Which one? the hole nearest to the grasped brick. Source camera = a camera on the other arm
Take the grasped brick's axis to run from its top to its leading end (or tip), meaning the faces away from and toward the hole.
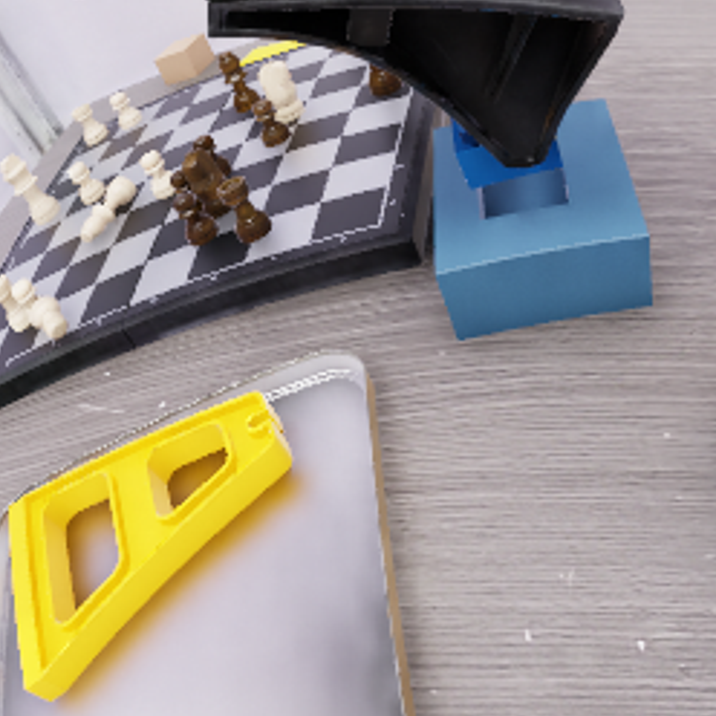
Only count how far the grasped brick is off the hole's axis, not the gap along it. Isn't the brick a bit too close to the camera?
Yes
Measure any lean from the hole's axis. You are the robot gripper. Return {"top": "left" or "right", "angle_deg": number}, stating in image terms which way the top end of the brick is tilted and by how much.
{"top": "left", "angle_deg": 4}
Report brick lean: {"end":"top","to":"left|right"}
{"end":"top","to":"left"}
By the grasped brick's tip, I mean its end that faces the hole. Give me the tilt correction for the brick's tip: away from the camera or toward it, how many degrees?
Toward the camera, 10°
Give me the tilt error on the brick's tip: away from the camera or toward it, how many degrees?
Away from the camera, 10°
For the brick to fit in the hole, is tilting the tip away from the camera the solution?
No
